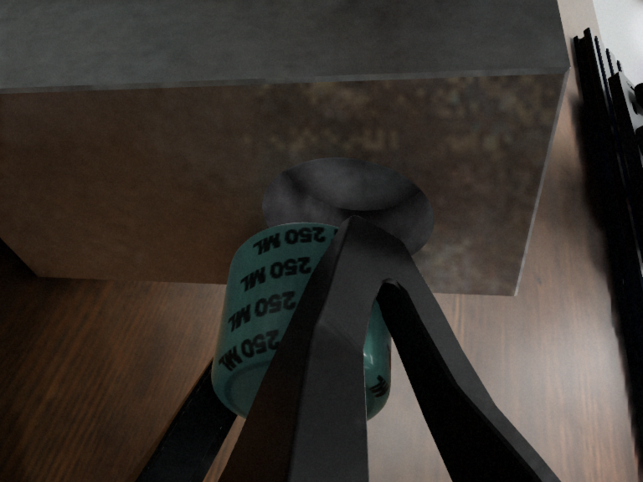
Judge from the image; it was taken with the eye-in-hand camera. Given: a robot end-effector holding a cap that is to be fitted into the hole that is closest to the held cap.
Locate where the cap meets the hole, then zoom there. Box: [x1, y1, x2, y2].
[140, 40, 490, 390]
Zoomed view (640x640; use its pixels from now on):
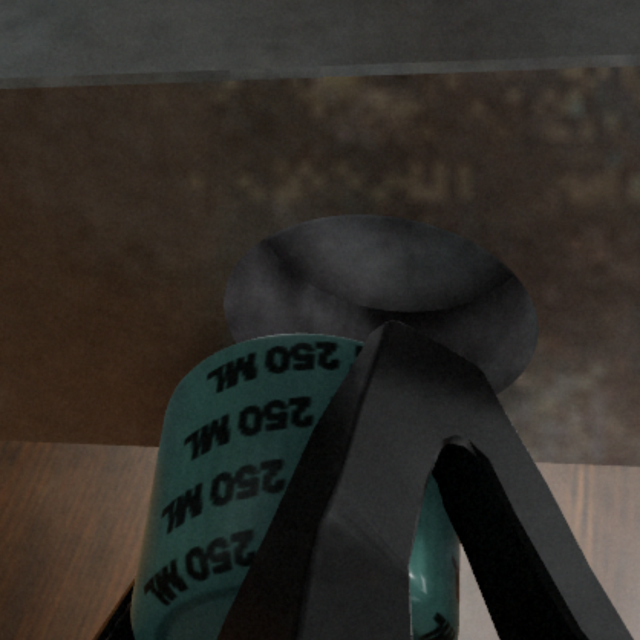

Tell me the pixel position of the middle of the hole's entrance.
(378, 328)

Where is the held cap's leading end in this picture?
(313, 428)

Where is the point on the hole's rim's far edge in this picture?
(361, 414)

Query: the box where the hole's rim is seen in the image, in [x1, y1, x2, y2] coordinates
[223, 214, 538, 418]

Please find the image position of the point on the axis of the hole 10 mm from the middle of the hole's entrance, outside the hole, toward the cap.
(367, 403)

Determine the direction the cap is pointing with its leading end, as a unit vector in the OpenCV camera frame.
[0.06, -0.73, 0.68]

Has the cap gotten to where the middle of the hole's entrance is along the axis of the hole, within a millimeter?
no

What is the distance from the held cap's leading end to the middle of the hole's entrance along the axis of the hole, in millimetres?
6.4 mm

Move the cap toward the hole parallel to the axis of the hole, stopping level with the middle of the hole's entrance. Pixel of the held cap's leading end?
(321, 384)

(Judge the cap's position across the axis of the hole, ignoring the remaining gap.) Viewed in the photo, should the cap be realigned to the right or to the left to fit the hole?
Right

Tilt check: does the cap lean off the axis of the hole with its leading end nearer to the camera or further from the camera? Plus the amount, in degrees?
further, 7°

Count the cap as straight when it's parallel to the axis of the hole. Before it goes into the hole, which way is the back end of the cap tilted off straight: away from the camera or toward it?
The back end is tilted 7° toward the camera.

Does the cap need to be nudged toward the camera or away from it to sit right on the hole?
Toward it

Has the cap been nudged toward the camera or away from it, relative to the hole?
Away from it

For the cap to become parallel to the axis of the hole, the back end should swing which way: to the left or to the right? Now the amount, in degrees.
left, 4°

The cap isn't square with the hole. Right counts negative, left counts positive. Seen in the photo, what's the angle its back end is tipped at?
-4°

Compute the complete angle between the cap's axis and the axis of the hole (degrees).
8°
